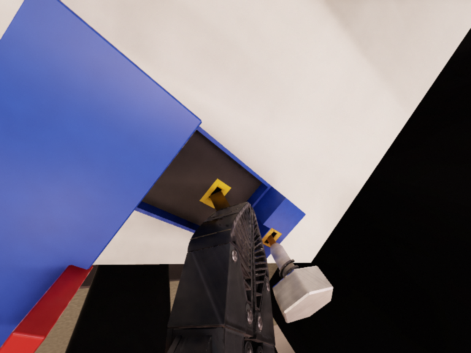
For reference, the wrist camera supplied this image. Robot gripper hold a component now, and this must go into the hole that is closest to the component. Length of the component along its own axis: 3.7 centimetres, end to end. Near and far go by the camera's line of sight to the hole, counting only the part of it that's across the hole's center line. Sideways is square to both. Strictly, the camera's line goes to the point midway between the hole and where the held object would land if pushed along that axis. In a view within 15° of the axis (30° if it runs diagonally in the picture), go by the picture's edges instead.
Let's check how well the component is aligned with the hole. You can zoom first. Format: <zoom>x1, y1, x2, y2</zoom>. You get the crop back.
<zoom>160, 150, 260, 250</zoom>
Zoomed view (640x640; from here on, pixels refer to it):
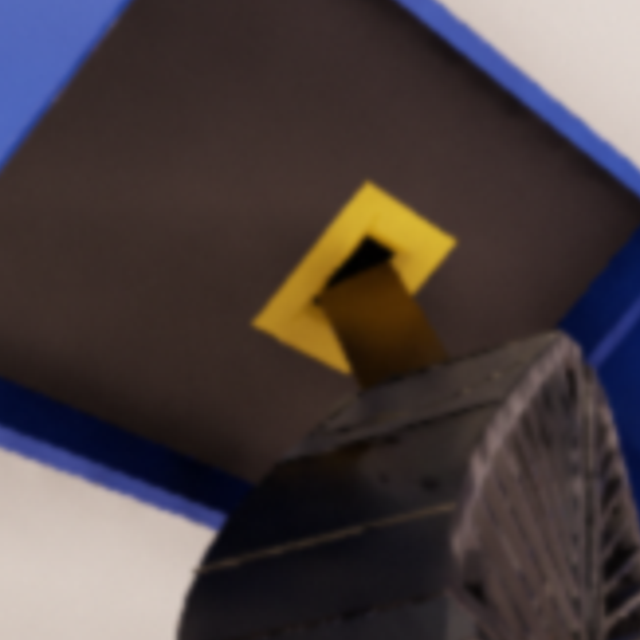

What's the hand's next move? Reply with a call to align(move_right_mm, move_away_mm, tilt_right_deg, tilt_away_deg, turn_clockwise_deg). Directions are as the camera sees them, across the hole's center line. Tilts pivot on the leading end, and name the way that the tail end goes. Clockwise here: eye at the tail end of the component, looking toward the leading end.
align(0.3, -0.5, 0, -1, -31)

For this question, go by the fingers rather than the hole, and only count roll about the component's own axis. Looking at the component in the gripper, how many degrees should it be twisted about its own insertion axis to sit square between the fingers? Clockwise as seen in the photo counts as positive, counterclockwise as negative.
-14°

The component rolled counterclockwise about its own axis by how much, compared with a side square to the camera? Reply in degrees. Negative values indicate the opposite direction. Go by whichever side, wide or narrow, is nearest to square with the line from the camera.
-5
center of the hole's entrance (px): [356, 282]
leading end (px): [357, 288]
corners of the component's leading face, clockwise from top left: [315, 294], [389, 259], [398, 283], [325, 317]
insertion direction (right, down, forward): [-0.37, -0.40, 0.84]
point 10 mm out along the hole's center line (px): [377, 318]
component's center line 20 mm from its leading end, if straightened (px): [400, 366]
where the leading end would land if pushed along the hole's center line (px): [356, 286]
